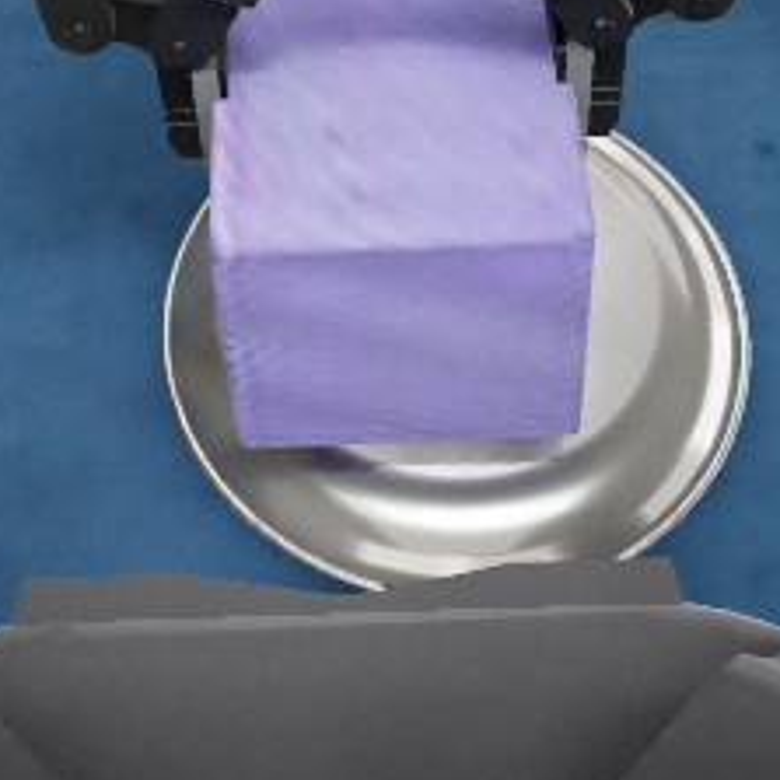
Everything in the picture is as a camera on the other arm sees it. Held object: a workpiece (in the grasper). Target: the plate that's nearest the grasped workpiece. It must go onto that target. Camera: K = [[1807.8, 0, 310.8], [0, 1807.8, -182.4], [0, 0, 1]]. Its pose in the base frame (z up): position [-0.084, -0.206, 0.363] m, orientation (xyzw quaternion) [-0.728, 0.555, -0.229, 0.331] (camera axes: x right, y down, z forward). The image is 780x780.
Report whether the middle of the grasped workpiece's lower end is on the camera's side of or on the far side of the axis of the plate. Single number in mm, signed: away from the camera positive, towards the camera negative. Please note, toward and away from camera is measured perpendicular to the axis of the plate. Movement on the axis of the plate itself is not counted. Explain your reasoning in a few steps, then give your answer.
Bottom at (400, 291), plate at (453, 284)
Gap along the axis ≈ 24.8 mm
Pushed straight on, it lands at (400, 352)
Its miss has a component of 69.5 px towards the camera
Scale that way ≈ 3.79 px/mm
Offset = 69.5 / 3.79 = 18.3 mm
=> -18.3
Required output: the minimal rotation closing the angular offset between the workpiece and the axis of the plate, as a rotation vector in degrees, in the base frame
[1, 0, 0]
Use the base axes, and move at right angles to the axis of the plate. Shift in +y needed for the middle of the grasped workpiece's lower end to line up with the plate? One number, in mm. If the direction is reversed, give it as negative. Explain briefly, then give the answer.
Move right ≈ 12.1 mm, along [0.22, -0.98, 0.00]
Move away from the camera ≈ 18.3 mm, along [0.98, 0.22, 0.00]
y: 12.1 × -0.98 + 18.3 × 0.22 = -7.8 mm
=> -7.8
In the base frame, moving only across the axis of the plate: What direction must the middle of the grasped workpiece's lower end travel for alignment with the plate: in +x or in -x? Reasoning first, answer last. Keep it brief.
Move right ≈ 12.1 mm, along [0.22, -0.98, 0.00]
Move away from the camera ≈ 18.3 mm, along [0.98, 0.22, 0.00]
x: 12.1 × 0.22 + 18.3 × 0.98 = 20.6 mm
=> +x
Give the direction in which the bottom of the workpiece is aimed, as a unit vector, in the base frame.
[0.00, -0.01, -1.00]
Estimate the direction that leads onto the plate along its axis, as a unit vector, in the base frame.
[0.00, 0.00, -1.00]
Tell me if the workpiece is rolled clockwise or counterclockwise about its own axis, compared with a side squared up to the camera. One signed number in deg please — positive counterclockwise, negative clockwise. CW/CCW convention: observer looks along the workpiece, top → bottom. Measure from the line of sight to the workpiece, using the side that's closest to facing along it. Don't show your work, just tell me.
2
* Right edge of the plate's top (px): (689, 293)
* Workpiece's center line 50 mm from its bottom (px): (396, 151)
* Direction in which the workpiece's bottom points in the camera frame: [0.05, 0.74, 0.67]
